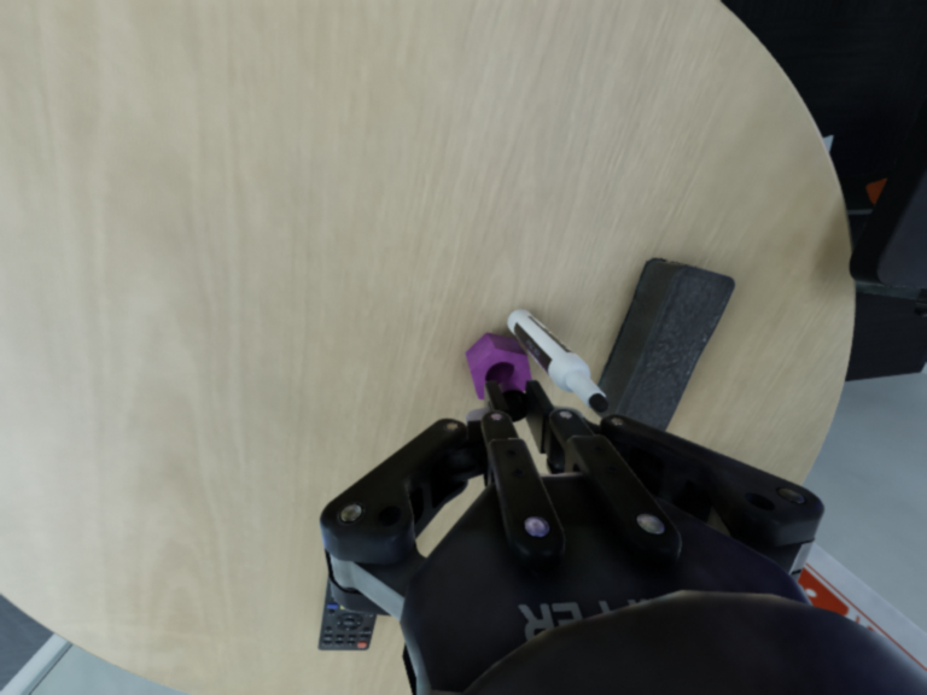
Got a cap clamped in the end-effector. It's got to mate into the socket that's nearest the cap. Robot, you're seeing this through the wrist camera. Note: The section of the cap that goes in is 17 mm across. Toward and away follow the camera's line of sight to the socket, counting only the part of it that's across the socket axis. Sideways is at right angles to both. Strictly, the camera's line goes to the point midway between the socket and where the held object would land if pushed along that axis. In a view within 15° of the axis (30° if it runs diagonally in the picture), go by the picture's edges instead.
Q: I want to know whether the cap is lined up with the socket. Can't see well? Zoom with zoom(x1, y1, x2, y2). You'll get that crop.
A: zoom(430, 320, 560, 450)
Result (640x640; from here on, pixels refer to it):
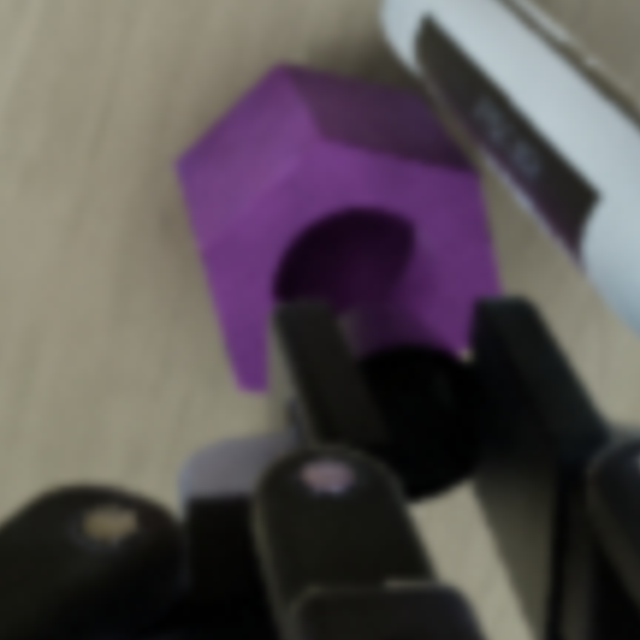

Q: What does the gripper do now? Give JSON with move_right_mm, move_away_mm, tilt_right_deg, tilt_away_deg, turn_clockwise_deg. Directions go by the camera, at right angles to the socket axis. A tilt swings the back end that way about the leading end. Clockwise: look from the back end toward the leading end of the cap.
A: {"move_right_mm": 1.6, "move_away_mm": -0.3, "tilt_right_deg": 0, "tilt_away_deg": 13, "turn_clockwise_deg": 0}
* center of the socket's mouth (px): x=356, y=284
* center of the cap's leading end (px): x=378, y=360
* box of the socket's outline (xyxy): [272, 206, 440, 359]
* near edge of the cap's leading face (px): x=353, y=306
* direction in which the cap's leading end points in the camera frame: [-0.01, -0.17, 0.99]
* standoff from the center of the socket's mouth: 18.7 mm
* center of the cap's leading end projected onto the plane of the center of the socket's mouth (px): x=346, y=291
